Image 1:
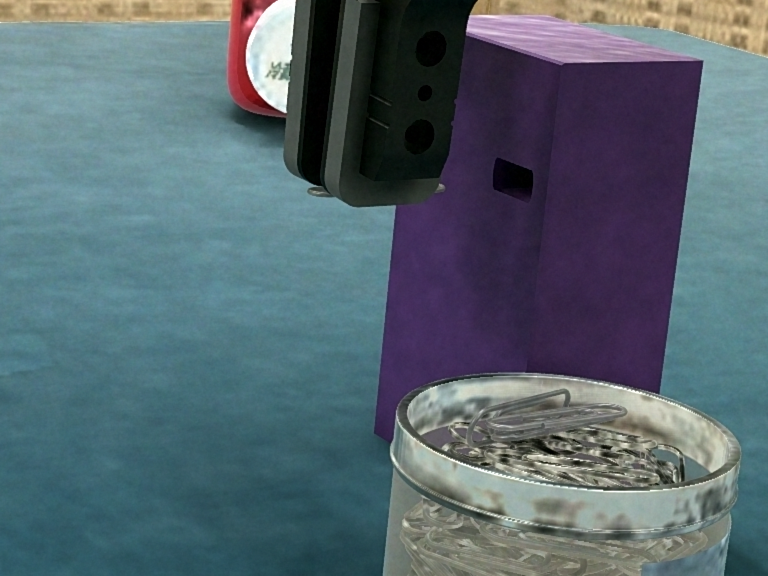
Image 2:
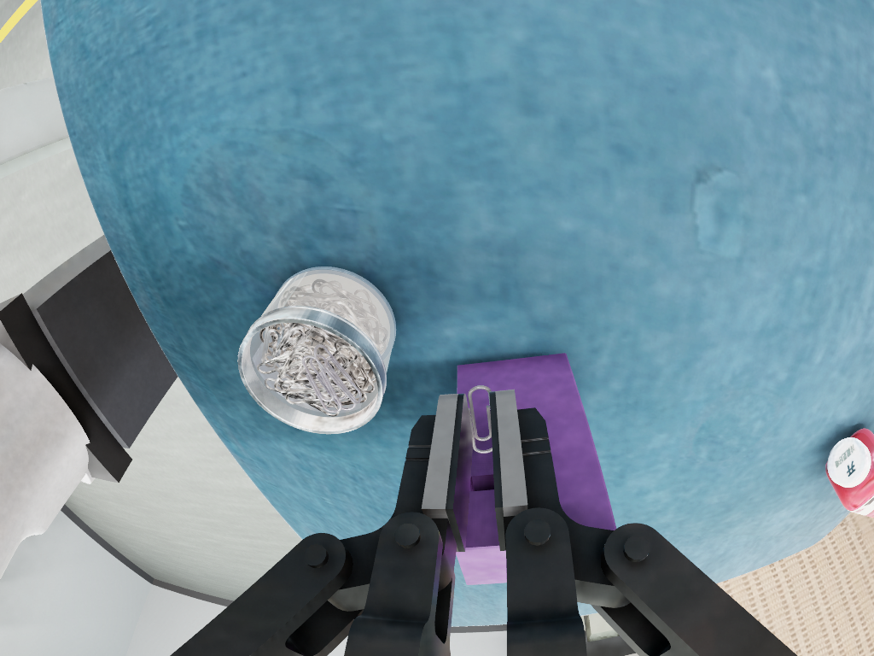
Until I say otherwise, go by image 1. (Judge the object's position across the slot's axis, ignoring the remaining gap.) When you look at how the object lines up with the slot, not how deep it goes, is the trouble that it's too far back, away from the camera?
Yes
